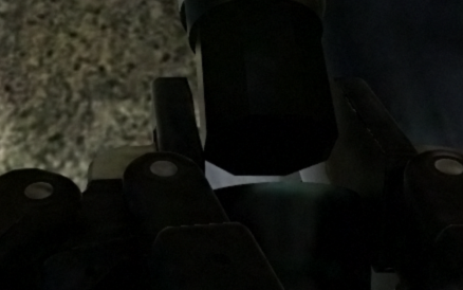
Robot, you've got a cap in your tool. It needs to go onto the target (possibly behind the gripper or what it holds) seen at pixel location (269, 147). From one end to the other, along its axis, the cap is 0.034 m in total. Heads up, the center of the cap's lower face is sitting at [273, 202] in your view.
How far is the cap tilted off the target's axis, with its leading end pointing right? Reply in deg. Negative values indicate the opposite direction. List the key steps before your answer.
Leading end at [273, 202]
10 mm back along its center line: [278, 260]
If it were straight, that would be at [280, 257]
The difference has a component of 1.9 px left
At about 5.75 px/mm, that's 1.9 / 5.75 = 0.3 mm
Its tail end leans asin(0.3 / 10) = 2° that way, so its leading end points right
So: 2

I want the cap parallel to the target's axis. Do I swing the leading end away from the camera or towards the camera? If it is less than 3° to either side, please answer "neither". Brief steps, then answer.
If it were straight, the cap would be seen about 67° from end-on
It's seen about 78° from end-on
Its tail end leans 78 - 67 = 11° away from the camera, so its leading end points towards the camera
So: away

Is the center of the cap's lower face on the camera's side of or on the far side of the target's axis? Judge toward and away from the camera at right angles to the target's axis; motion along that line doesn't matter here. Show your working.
Leading end at [273, 202], target at [269, 147]
Gap along the axis ≈ 8.7 mm
Pushed straight on, it lands at [268, 158]
Its miss has a component of 11.4 px away from the camera
Scale that way ≈ 2.46 px/mm
Offset = 11.4 / 2.46 = 4.6 mm
So: far side

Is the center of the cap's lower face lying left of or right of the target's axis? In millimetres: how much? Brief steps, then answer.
Leading end at [273, 202], target at [269, 147]
Gap along the axis ≈ 8.7 mm
Pushed straight on, it lands at [268, 158]
Its miss has a component of 2.1 px left
Scale that way ≈ 5.37 px/mm
Offset = 2.1 / 5.37 = 0.4 mm
So: left, 0.4 mm
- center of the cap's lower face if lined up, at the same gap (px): [274, 191]
